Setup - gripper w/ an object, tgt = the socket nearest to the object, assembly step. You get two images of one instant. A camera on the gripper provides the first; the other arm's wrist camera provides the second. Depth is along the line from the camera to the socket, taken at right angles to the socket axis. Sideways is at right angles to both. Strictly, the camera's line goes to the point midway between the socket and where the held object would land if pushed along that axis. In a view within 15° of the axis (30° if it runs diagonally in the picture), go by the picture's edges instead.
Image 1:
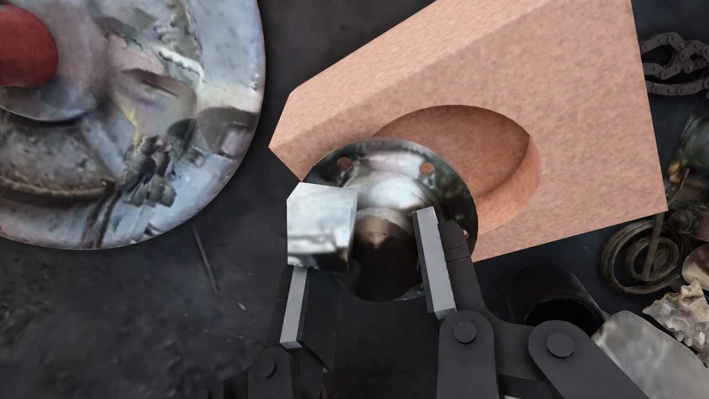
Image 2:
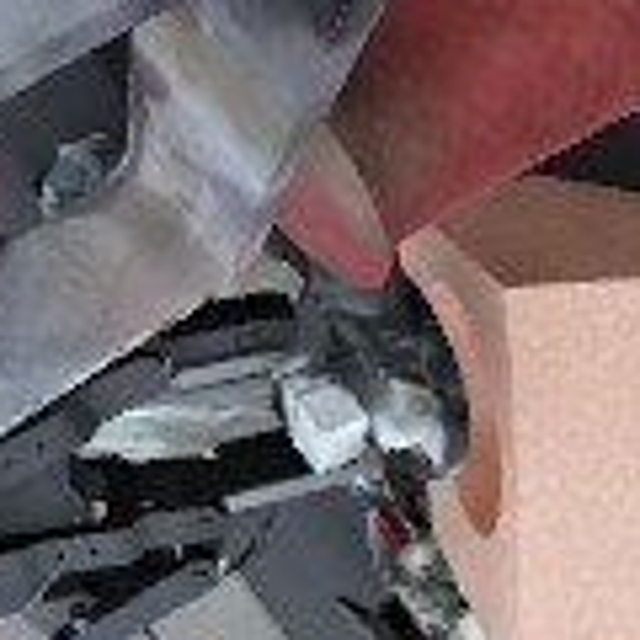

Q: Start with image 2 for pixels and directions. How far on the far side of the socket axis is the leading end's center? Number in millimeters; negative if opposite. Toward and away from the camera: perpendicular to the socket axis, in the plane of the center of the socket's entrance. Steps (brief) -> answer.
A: Image 2: leading end at (393, 355), socket at (461, 410)
Image 1: leading end at (383, 222), socket at (443, 183)
Let g be the gap along the axis, d the offset away from image 2's camera, and s the offset downward in image 2
s ≈ -17.4 mm
In image 2 it looks 14.5 mm out along the axis: 0.98 g + 0.22 d + 0.01 s = 14.5
In image 1 it looks -24.1 mm across the axis (right is positive): 0.7 d + 0.72 s = -24.1
Solving: g = 18.7 mm, d = -16.5 mm
Answer: -16.5

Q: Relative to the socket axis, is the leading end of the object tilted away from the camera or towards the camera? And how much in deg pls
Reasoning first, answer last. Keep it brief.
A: If it were straight, the object would be seen about 80° from end-on
It's seen about 66° from end-on
Its tail end leans 80 - 66 = 14° towards the camera, so its leading end points away from the camera
Answer: Away, 14°

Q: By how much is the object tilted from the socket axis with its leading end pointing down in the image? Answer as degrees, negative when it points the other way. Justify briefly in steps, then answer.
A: Leading end at (393, 355)
30 mm back along its center line: (295, 395)
If it were straight, that would be at (281, 372)
The difference has a component of 25.3 px down in the image
At about 3.77 px/mm, that's 25.3 / 3.77 = 6.7 mm
Its tail end leans asin(6.7 / 30) = 13° that way, so its leading end points up in the image
Answer: -13
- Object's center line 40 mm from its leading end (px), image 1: (369, 289)
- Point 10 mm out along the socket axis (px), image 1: (445, 201)
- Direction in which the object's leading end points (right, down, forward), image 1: [0.17, -0.45, 0.88]
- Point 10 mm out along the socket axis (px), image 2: (426, 414)
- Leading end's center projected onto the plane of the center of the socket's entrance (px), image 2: (462, 346)
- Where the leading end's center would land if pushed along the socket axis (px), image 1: (385, 189)
